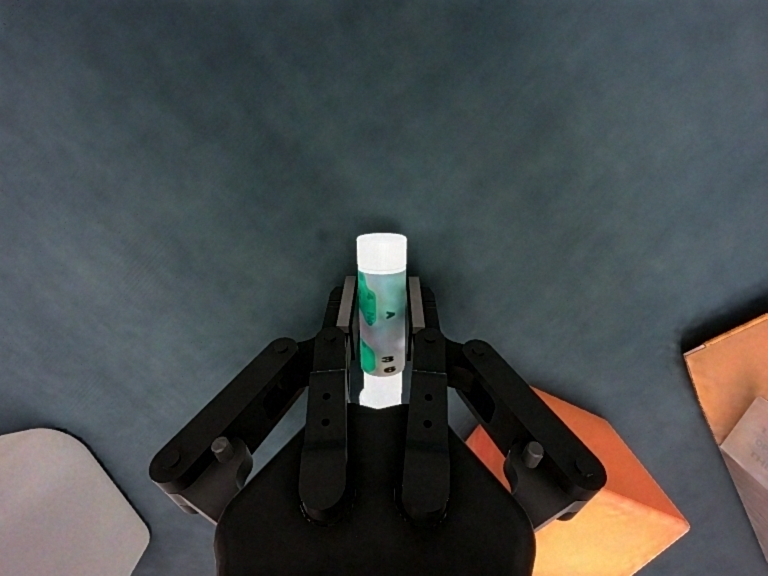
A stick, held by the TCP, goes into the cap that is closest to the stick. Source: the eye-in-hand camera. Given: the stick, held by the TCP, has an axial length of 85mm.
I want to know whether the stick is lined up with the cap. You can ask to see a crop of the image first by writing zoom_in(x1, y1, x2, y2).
zoom_in(290, 240, 480, 430)
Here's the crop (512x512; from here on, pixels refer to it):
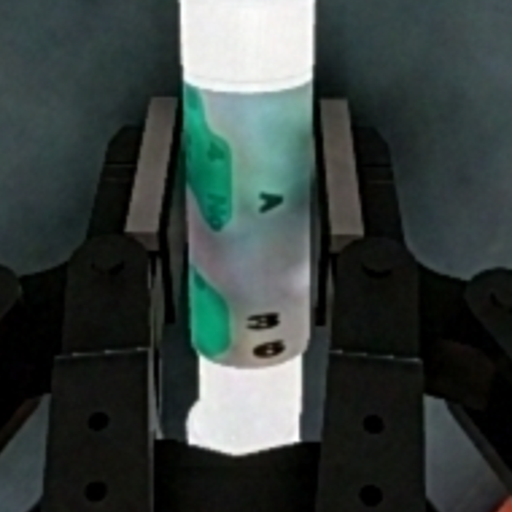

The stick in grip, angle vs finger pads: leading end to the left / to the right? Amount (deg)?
0°

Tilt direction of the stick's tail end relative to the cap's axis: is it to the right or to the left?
right

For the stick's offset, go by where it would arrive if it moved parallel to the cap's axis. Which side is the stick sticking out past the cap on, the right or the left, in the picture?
right

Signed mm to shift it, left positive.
2 mm

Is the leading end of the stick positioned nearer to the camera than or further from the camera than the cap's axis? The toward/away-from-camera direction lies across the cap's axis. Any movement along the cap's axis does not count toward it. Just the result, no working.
nearer

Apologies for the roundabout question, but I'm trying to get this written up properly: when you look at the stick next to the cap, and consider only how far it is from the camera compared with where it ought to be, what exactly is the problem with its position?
It's too close to the camera

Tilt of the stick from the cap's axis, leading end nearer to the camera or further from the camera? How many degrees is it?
4° nearer

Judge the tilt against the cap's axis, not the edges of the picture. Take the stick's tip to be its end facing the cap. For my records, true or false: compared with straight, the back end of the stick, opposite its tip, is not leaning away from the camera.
False

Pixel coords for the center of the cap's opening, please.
(243, 419)

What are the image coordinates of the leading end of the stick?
(250, 408)

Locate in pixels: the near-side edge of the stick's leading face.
(252, 440)

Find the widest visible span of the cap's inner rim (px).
98

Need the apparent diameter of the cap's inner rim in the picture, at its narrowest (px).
65

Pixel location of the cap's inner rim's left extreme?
(194, 421)

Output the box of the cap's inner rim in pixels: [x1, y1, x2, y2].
[194, 388, 291, 453]

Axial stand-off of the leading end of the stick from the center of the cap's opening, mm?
6 mm

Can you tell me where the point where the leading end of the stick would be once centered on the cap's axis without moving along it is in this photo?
(241, 394)

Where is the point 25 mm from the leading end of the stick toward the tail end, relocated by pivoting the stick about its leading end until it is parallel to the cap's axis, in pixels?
(246, 303)

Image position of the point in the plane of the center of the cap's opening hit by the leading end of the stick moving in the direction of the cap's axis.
(251, 434)
